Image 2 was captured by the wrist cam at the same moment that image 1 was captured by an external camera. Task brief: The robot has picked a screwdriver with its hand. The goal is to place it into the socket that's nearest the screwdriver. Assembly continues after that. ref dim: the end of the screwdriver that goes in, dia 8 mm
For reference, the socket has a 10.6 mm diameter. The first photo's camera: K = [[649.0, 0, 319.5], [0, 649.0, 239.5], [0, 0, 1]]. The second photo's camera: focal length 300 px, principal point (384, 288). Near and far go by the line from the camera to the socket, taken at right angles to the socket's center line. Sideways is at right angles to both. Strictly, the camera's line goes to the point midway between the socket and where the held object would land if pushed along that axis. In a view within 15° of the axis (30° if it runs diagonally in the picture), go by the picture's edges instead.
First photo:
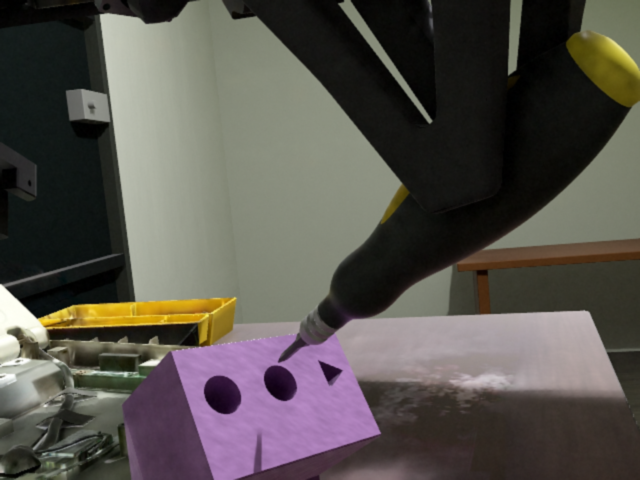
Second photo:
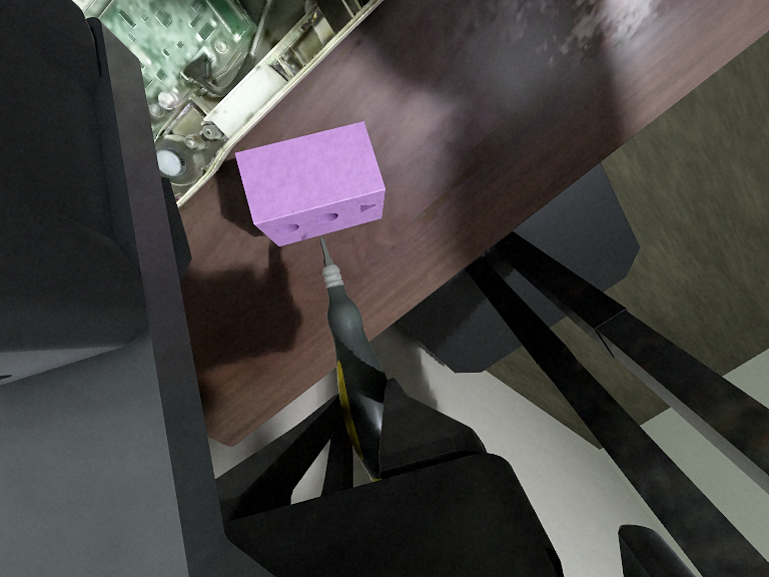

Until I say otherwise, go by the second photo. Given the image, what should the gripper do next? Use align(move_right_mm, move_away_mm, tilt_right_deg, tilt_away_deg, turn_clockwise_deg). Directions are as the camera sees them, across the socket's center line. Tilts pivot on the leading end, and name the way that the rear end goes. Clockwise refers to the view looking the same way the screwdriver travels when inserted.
align(5.1, 2.6, 0, 0, 0)
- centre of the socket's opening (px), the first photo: (280, 382)
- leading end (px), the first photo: (278, 361)
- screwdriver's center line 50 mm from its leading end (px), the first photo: (396, 256)
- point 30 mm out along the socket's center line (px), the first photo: (343, 329)
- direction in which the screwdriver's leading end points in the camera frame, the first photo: [-0.55, 0.57, 0.61]
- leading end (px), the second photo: (320, 236)
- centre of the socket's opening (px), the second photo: (327, 218)
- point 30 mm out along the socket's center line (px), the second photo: (345, 278)
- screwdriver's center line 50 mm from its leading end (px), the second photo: (351, 342)
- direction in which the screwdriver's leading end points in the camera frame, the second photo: [-0.29, -0.95, 0.11]
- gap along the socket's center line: 0.0085 m
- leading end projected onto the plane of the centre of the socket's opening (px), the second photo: (315, 218)
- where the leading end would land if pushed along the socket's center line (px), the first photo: (262, 376)
